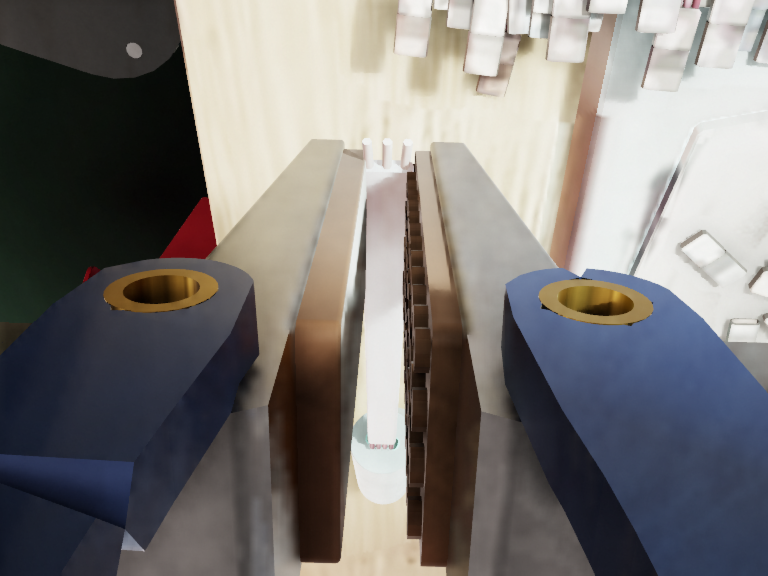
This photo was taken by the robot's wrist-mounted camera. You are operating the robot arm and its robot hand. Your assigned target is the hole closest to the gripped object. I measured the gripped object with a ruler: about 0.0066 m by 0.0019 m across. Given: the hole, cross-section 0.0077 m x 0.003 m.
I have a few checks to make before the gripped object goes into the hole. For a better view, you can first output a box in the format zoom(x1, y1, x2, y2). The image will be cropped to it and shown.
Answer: zoom(340, 390, 440, 490)
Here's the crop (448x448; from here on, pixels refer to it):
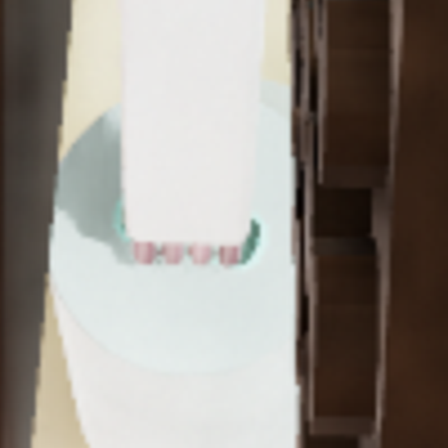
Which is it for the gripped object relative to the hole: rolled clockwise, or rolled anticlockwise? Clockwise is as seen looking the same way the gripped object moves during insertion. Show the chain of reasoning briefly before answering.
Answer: Across its leading end, its midline runs from (132, 253) to (241, 256)
Matched to the hole, that would run from (134, 242) to (240, 268)
So it's rolled about 13° anticlockwise
=> anticlockwise
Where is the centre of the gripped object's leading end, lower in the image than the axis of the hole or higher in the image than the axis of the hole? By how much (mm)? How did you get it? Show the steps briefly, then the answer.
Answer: Leading end at (187, 255), hole at (190, 226)
Gap along the axis ≈ 2.7 mm
Pushed straight in, it lands at (187, 265)
Its miss has a component of 38.8 px toward the bottom of the picture
Scale that way ≈ 18.35 px/mm
Offset = 38.8 / 18.35 = 2.1 mm
=> lower, 2.1 mm
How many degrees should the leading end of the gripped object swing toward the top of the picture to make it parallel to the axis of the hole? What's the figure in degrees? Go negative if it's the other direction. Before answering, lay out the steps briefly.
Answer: Leading end at (187, 255)
30 mm back along its center line: (190, 46)
If it were straight, that would be at (182, 120)
The difference has a component of 74.9 px toward the top of the picture
At about 21.31 px/mm, that's 74.9 / 21.31 = 3.5 mm
Its tail end leans asin(3.5 / 30) = 7° that way, so its leading end points toward the bottom of the picture
=> 7
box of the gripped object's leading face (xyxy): [132, 243, 241, 267]
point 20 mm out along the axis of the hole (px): (188, 139)
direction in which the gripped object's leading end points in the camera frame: [-0.01, 0.50, 0.87]
